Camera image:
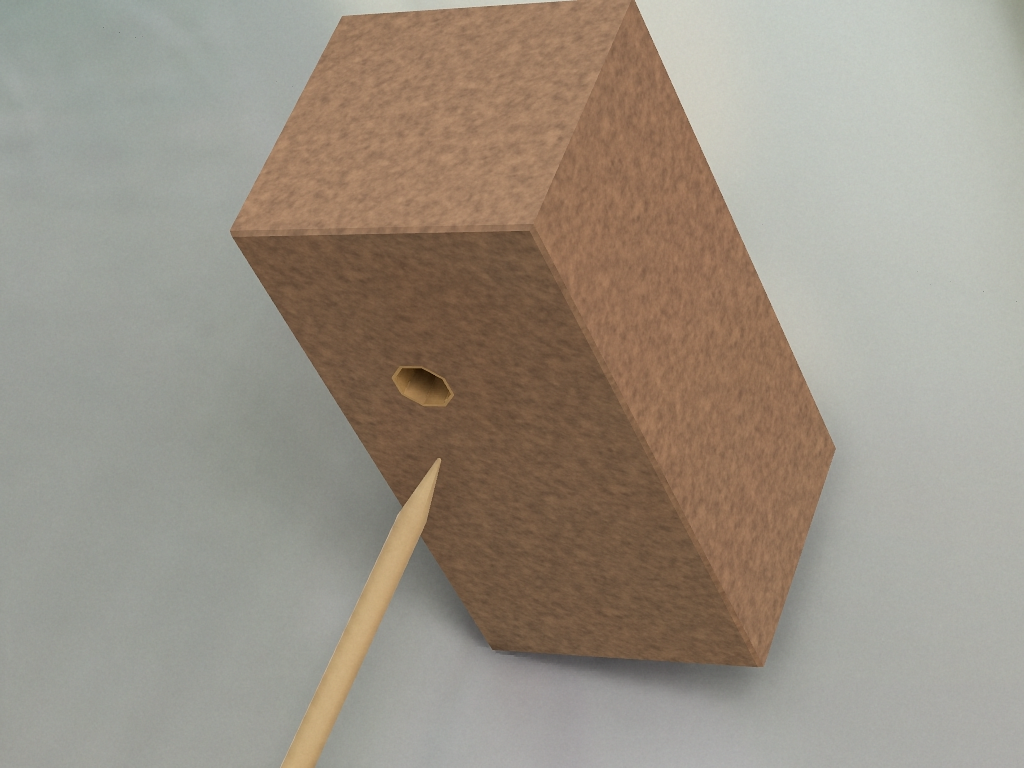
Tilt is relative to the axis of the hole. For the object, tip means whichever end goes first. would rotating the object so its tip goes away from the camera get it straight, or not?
no

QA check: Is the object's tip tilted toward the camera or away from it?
The tip is tilted 6° away from the camera.

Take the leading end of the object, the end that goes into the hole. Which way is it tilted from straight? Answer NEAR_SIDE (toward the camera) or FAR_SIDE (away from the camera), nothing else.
FAR_SIDE

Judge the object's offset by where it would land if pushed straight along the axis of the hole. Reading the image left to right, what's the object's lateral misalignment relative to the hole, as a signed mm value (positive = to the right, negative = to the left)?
+7 mm

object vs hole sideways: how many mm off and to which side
7 mm, right

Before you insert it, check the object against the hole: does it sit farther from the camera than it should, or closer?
Farther

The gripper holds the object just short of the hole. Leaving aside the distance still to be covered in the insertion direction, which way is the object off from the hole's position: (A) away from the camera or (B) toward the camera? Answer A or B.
A

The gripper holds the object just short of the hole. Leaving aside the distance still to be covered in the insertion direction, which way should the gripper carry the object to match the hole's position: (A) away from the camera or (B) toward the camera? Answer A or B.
B
